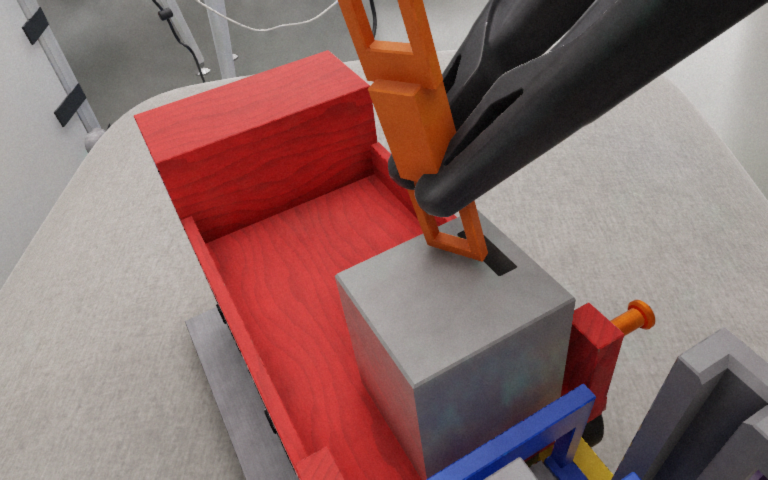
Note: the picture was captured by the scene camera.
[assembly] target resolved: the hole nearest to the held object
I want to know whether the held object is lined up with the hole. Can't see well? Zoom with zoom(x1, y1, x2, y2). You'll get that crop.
zoom(290, 110, 580, 400)
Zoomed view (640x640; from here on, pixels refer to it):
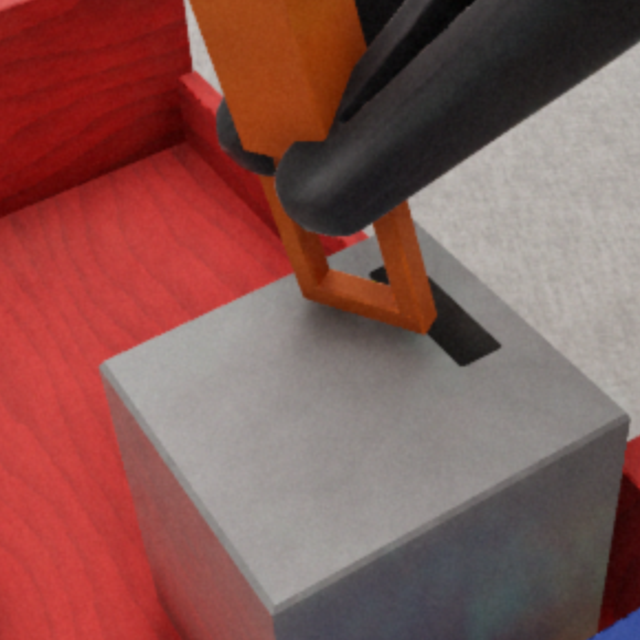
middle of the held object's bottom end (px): (368, 307)
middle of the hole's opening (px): (432, 308)
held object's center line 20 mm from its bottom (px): (326, 171)
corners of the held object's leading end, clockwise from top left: (315, 279), (439, 315), (425, 337), (301, 299)
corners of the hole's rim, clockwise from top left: (366, 273), (405, 254), (503, 346), (461, 368)
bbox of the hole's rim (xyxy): [366, 254, 503, 368]
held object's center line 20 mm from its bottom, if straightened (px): (361, 156)
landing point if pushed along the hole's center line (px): (369, 318)

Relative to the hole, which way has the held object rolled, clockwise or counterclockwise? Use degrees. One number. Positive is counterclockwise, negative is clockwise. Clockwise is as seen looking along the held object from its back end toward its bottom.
27

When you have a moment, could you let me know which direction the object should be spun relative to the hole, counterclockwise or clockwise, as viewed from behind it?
Clockwise

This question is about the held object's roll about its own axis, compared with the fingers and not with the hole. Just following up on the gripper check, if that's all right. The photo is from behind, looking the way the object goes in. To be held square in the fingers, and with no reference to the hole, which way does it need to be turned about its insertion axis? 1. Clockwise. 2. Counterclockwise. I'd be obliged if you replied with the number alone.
1

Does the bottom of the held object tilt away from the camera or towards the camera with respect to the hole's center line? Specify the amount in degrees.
5° away

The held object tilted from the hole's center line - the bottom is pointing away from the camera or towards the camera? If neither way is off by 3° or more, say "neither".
away

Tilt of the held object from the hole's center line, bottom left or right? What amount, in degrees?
10° right

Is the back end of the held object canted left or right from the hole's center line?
left

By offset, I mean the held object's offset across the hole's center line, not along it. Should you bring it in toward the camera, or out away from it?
Out away from it

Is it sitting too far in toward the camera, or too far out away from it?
Too far in toward the camera
